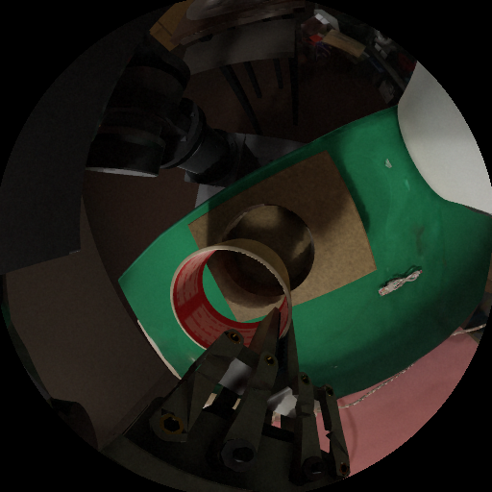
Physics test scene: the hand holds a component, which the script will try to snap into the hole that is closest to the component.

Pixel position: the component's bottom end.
(242, 285)
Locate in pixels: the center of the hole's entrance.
(266, 252)
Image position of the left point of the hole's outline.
(221, 250)
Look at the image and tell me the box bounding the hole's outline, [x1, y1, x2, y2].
[221, 204, 314, 296]
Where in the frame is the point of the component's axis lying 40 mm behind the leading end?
(228, 304)
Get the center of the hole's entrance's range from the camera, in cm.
15.1 cm
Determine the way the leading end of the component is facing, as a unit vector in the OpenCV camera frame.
[0.20, -0.12, 0.97]
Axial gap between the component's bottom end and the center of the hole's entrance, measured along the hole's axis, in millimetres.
Can't tell exactly at this size: about 9 to 25 mm. A closer look would help.
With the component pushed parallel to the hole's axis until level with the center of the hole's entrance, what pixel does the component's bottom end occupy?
(245, 280)
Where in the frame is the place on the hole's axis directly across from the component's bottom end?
(263, 255)
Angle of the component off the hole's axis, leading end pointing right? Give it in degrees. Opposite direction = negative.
-3
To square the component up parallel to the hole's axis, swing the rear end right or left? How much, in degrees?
Left, 3°
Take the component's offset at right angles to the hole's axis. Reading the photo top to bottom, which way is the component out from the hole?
Toward the bottom
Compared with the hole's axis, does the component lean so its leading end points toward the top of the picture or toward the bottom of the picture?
Down
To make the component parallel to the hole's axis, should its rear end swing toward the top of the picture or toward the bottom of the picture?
Down
